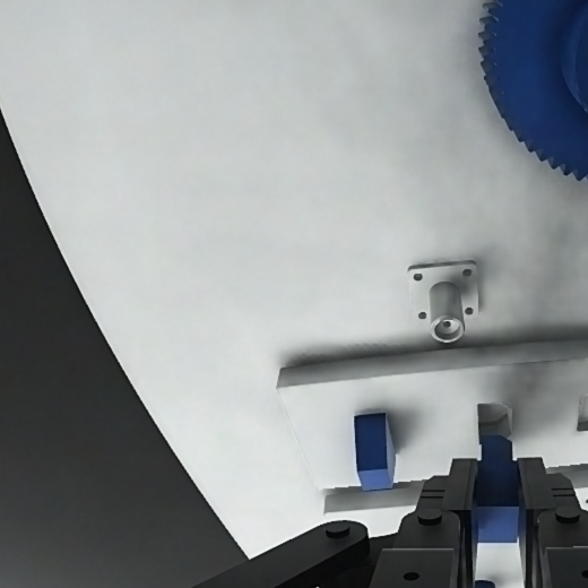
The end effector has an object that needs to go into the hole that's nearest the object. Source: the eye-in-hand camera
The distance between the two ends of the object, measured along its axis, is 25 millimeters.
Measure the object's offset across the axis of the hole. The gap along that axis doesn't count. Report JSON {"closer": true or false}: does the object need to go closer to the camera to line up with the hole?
{"closer": true}
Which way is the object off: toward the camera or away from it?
Away from the camera, 5.1 mm.
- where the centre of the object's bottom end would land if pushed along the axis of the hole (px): [493, 434]
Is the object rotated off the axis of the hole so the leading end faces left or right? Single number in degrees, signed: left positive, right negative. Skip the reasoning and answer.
-6
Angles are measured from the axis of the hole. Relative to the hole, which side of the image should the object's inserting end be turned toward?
Left
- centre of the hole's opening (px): [495, 424]
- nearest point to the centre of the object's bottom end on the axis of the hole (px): [497, 442]
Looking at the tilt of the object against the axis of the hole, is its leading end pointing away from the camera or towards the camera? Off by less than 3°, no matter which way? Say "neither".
neither
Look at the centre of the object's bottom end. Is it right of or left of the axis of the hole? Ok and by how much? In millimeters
left, 0.9 mm
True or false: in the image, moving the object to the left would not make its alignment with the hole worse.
False
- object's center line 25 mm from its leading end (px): [497, 524]
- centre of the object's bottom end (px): [496, 453]
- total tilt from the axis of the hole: 6°
